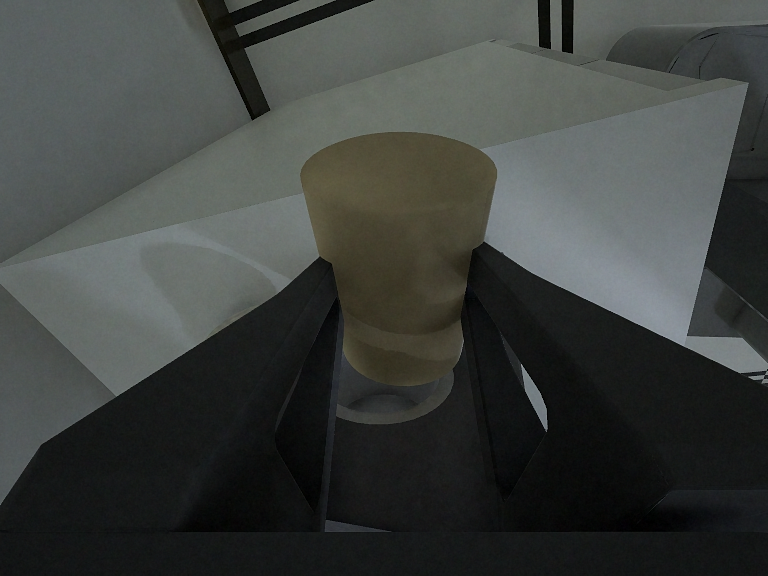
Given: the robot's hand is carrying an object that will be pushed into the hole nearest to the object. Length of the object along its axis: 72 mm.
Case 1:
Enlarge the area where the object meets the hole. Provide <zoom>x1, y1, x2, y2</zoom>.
<zoom>230, 30, 630, 430</zoom>
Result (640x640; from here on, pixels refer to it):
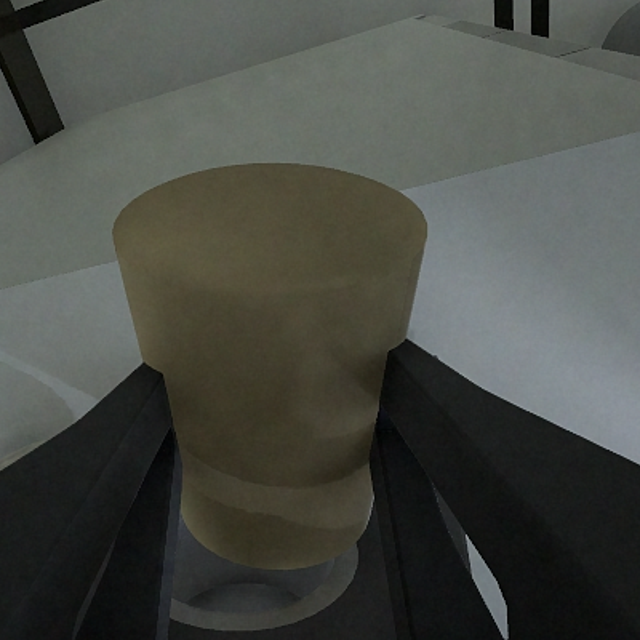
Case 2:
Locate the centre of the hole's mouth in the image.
[237, 547]
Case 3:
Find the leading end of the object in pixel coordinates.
[274, 503]
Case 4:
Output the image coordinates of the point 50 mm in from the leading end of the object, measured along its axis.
[272, 335]
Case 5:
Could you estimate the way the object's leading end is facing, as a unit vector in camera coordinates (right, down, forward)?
[0.04, 0.67, 0.75]
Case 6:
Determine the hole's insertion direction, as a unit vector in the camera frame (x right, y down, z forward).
[0.05, 0.81, 0.58]
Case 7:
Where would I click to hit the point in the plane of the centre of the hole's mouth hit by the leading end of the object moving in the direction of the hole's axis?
[275, 533]
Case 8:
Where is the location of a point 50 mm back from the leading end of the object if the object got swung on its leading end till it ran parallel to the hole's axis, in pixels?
[267, 299]
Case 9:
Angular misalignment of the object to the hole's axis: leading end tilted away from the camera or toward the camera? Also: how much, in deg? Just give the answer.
away, 12.9°
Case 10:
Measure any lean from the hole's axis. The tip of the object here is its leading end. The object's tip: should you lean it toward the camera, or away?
toward
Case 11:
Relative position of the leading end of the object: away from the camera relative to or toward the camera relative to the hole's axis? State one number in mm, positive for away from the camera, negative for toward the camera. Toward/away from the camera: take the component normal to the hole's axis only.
3.7
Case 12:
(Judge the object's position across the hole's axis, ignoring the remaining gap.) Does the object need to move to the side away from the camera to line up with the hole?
No
